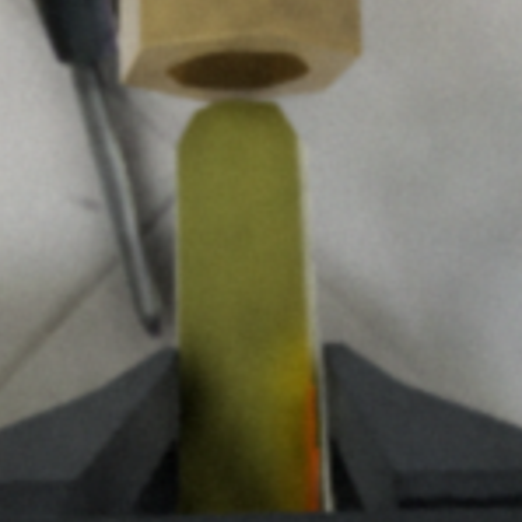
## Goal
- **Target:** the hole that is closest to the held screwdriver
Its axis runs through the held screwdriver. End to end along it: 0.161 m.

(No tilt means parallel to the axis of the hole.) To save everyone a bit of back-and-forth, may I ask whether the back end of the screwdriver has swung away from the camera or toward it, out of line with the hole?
Toward

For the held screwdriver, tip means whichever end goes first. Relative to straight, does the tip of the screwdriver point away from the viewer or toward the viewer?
away

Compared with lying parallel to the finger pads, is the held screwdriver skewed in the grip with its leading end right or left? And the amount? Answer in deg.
0°

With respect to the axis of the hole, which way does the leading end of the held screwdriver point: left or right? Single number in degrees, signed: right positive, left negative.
0
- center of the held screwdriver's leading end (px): (238, 108)
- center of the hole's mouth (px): (238, 71)
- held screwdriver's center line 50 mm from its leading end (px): (248, 452)
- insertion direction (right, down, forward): [-0.02, -0.97, 0.26]
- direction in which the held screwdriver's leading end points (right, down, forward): [-0.02, -0.94, 0.33]
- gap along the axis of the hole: 5.1 mm
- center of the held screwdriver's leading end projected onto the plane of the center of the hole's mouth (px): (237, 76)
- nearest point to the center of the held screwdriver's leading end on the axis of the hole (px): (239, 104)
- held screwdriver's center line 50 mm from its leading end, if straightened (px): (249, 454)
